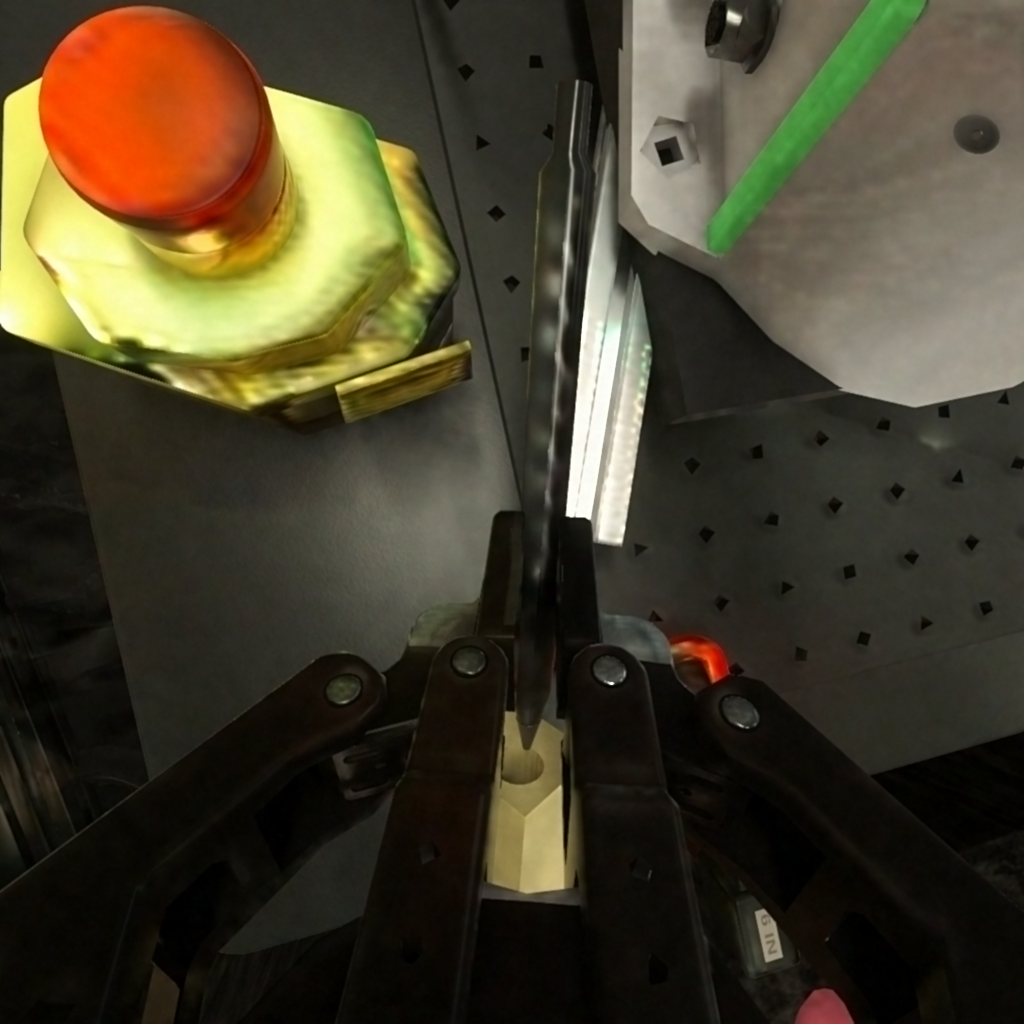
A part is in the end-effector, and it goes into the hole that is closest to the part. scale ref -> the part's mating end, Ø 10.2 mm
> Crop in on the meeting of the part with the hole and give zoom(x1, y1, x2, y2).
zoom(370, 620, 650, 900)
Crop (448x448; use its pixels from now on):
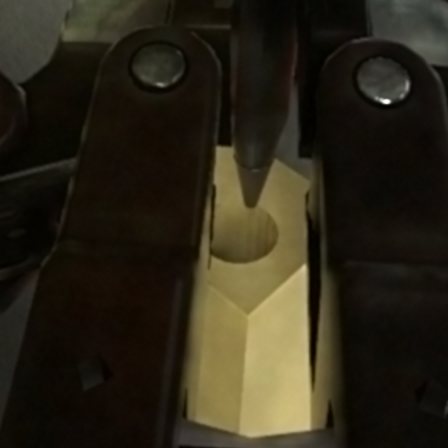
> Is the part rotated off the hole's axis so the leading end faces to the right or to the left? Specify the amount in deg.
0°
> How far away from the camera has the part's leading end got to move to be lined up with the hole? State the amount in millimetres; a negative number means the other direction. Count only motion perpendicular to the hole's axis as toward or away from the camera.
3
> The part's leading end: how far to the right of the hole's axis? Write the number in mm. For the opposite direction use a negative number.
2
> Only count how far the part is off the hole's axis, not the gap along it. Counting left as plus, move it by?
2 mm
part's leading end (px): [250, 203]
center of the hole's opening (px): [237, 230]
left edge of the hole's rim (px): [196, 227]
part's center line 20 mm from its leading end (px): [257, 103]
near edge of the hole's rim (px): [234, 263]
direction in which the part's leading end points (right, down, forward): [-0.05, 0.92, 0.39]
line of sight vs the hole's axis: 45°
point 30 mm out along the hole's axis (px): [247, 85]
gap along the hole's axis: 9 mm
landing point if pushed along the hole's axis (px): [247, 246]
